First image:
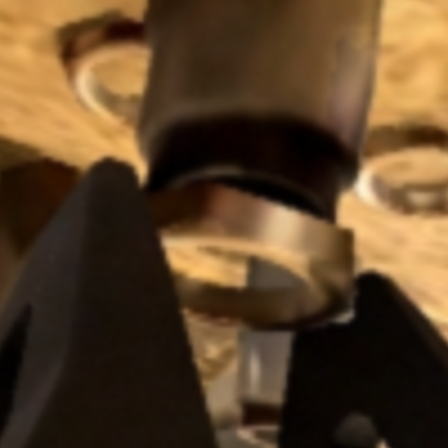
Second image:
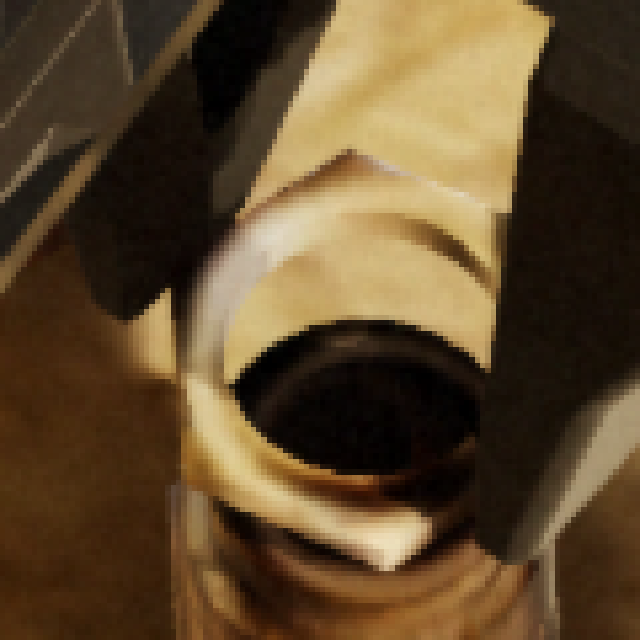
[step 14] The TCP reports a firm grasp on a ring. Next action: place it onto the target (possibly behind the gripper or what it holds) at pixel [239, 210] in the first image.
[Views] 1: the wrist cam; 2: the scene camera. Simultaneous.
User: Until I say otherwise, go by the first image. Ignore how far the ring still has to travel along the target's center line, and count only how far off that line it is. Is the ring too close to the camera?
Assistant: Yes.
